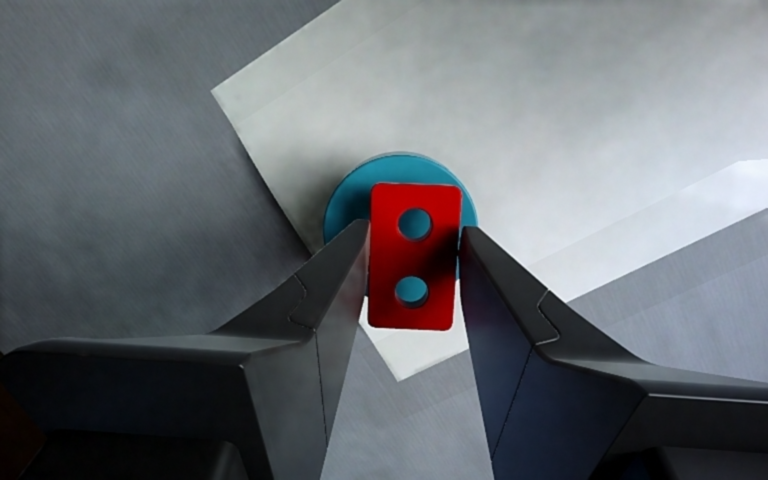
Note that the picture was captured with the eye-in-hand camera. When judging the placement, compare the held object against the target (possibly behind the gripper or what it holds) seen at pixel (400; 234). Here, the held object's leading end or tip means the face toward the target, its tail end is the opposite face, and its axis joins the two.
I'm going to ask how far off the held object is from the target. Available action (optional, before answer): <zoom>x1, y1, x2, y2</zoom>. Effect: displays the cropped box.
<zoom>290, 110, 610, 430</zoom>
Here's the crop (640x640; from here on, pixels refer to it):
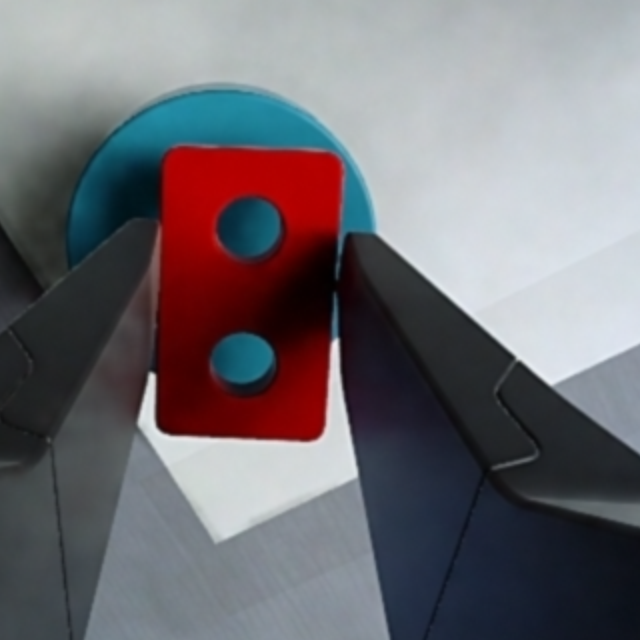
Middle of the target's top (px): (220,249)
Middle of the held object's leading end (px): (244,288)
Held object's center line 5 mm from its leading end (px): (245,296)
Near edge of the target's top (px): (207,89)
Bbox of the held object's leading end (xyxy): [156, 143, 337, 425]
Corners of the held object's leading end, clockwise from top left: (164,143), (337,149), (319,425), (156,418)
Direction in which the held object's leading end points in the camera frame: [0.03, -0.19, 0.98]
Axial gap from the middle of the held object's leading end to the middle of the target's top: 11 mm
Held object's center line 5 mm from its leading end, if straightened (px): (245,300)
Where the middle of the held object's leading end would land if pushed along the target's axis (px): (241,266)
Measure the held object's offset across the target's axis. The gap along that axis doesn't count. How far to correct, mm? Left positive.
3 mm
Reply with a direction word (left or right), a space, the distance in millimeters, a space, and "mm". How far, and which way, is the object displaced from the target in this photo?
right 3 mm
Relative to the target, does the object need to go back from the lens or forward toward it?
Forward toward the lens, 3 mm.
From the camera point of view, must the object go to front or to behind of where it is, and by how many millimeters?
To front, 3 mm
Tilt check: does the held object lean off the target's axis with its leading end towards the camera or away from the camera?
Away
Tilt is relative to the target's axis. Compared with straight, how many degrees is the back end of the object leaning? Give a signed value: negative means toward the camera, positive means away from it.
-7°
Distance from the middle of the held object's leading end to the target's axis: 5 mm
